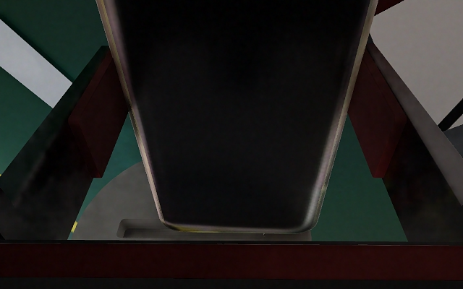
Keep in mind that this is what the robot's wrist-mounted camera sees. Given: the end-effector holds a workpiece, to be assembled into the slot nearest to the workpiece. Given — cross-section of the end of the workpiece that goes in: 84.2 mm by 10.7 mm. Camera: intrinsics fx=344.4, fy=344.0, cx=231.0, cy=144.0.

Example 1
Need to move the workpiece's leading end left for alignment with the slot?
Yes
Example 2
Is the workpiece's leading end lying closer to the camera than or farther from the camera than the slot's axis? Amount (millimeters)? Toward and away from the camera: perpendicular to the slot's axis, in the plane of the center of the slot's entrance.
Closer, 7.9 mm
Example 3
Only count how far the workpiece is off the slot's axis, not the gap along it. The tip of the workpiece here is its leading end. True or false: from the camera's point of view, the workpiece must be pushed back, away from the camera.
True
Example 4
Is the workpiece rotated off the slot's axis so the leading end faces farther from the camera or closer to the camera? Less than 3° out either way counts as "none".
none
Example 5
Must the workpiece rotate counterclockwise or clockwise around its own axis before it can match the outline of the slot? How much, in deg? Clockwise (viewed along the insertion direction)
0°
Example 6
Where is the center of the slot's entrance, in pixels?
(190, 228)
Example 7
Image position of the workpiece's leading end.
(238, 226)
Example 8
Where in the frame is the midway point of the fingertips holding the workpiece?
(236, 76)
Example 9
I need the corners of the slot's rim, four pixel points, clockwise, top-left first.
(121, 218), (263, 219), (264, 239), (115, 237)
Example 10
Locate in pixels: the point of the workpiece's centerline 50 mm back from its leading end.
(237, 167)
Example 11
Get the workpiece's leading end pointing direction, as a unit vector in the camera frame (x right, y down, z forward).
[0.02, 0.72, 0.70]
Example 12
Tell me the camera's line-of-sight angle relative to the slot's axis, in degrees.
34°
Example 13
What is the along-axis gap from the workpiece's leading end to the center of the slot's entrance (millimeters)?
6.4 mm
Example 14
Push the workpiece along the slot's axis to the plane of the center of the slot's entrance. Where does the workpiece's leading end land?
(238, 232)
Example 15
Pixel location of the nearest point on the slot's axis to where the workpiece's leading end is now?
(188, 222)
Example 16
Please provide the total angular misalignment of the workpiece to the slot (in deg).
1°
